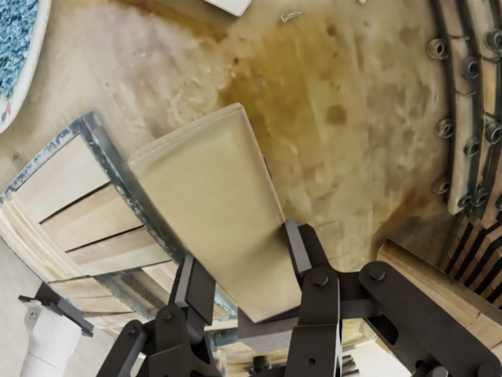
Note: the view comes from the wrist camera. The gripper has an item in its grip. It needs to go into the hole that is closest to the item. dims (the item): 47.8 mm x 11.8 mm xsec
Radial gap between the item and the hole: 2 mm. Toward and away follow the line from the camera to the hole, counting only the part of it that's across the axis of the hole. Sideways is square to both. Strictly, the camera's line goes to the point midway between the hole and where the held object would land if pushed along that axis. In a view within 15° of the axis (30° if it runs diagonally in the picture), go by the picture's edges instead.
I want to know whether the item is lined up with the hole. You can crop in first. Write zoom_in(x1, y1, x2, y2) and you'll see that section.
zoom_in(130, 70, 420, 360)
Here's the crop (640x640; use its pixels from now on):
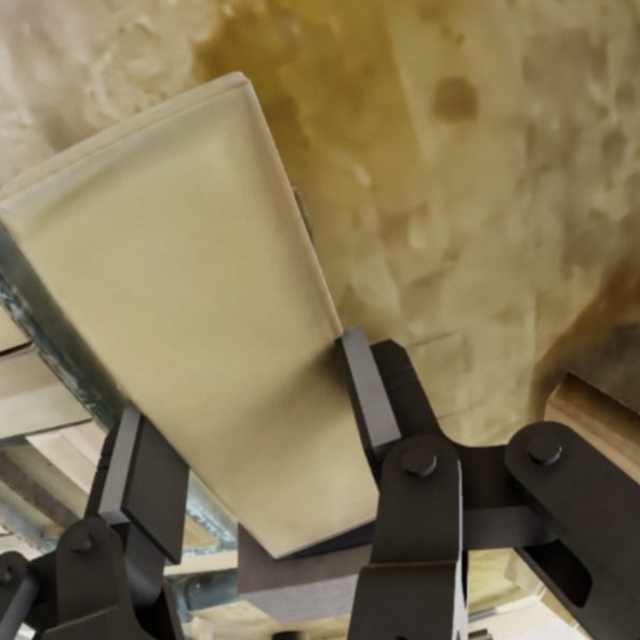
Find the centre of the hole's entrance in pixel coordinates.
(338, 530)
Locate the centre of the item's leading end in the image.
(333, 521)
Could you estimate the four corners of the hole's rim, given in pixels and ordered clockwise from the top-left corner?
(267, 525), (405, 493), (414, 532), (269, 563)
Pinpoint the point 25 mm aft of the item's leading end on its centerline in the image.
(314, 491)
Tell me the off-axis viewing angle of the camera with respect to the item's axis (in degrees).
27
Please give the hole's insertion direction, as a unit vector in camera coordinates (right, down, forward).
[0.35, 0.77, 0.54]
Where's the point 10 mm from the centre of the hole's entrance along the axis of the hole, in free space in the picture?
(330, 520)
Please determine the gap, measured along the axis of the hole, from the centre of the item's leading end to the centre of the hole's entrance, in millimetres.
3.1
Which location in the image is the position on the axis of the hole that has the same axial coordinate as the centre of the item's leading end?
(335, 527)
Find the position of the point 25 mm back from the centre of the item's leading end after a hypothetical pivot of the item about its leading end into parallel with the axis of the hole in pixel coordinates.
(313, 491)
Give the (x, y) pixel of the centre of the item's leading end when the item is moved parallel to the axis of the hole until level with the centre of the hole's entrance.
(335, 525)
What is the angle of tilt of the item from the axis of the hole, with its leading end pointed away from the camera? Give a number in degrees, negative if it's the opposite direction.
1
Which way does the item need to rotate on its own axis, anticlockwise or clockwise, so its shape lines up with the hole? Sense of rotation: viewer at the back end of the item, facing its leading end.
Clockwise
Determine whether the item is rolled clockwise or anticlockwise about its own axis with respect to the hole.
Anticlockwise
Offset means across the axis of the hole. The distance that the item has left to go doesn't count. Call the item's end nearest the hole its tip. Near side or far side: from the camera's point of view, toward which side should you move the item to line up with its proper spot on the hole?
Near side
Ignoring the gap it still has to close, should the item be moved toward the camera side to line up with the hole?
Yes
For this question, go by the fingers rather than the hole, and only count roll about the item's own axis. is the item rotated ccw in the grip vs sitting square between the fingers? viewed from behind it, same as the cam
yes
